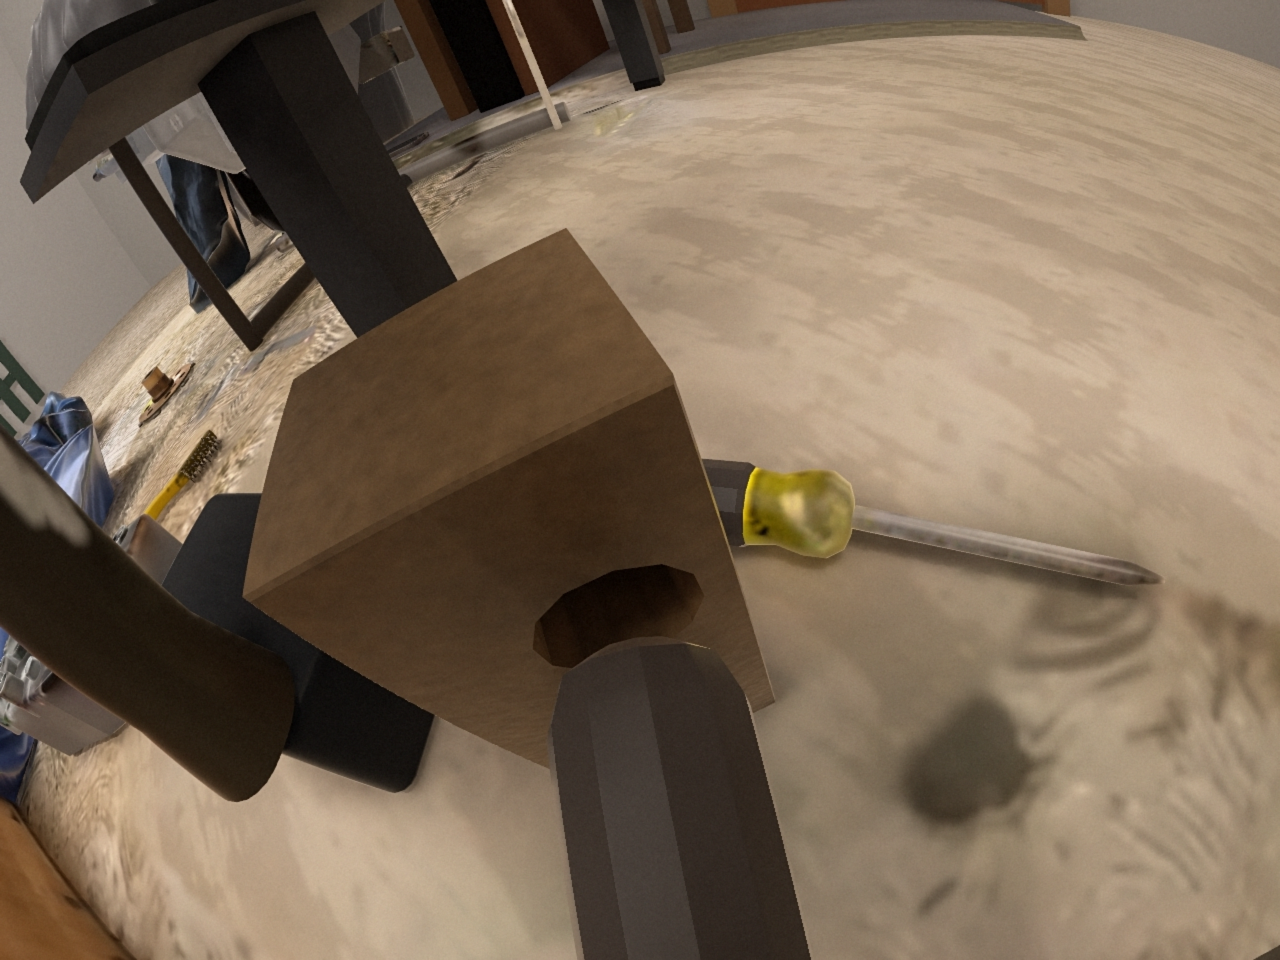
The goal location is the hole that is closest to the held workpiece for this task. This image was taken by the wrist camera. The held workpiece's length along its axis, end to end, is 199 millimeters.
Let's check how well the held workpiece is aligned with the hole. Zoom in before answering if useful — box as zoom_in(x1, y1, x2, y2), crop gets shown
zoom_in(230, 320, 870, 960)
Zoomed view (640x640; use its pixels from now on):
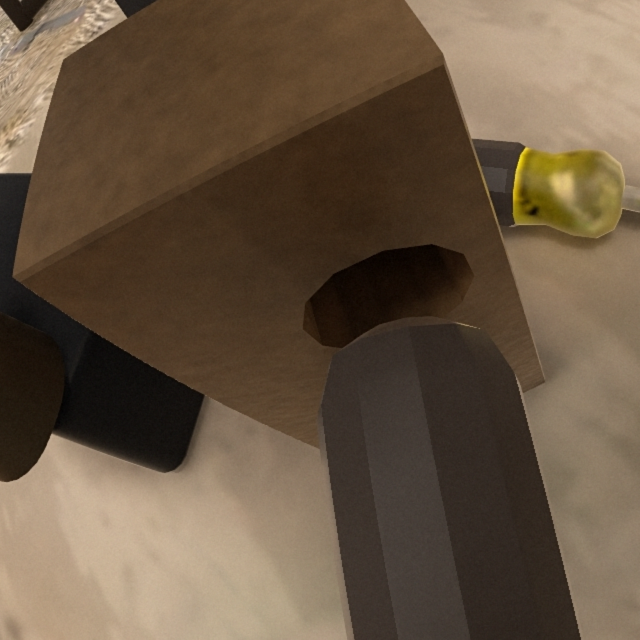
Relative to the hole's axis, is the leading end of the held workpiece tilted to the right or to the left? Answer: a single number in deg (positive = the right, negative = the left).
9
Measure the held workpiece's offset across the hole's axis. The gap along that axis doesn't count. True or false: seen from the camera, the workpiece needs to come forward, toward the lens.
False
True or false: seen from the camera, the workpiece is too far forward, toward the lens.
True
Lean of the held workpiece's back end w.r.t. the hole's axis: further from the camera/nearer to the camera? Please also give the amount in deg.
Further, 4°
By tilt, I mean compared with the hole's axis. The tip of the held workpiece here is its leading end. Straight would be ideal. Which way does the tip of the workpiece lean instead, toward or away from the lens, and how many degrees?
Toward the lens, 4°
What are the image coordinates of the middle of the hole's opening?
[390, 303]
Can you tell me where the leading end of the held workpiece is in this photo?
[405, 336]
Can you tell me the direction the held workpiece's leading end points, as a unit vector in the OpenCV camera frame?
[-0.18, -0.75, 0.64]
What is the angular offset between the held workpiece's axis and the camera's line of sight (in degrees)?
68°
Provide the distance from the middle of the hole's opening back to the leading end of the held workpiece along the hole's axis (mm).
9 mm
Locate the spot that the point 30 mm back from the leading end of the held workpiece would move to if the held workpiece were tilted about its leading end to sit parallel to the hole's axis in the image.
[500, 569]
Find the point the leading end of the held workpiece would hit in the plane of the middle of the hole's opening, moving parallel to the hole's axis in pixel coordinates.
[383, 278]
